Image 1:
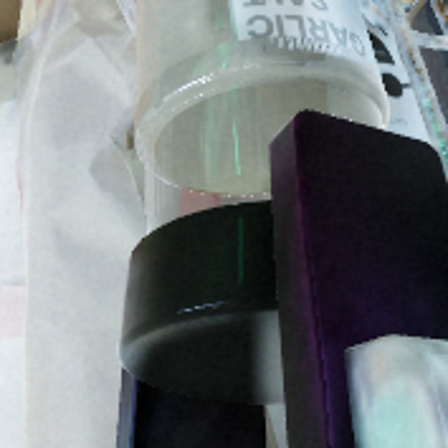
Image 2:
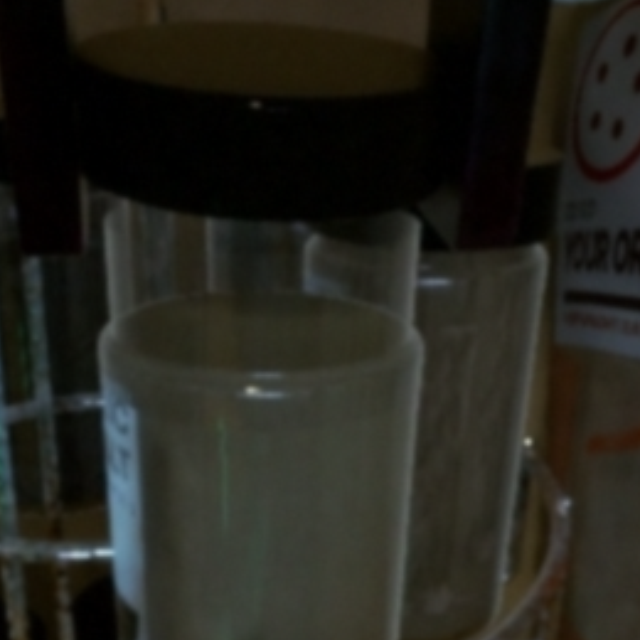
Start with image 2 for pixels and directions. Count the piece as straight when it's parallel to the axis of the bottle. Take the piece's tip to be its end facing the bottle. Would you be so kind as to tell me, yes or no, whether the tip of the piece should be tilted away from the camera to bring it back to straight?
No
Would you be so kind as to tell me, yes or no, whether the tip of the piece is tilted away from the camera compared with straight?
Yes
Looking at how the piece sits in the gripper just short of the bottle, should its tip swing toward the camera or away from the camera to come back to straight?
Its tip should swing 7° toward the camera.
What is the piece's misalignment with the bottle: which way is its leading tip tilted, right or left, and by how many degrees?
Left, 2 degrees
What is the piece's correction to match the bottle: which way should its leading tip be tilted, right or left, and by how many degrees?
Right, 2 degrees
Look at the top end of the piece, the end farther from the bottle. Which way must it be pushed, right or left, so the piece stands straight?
Left
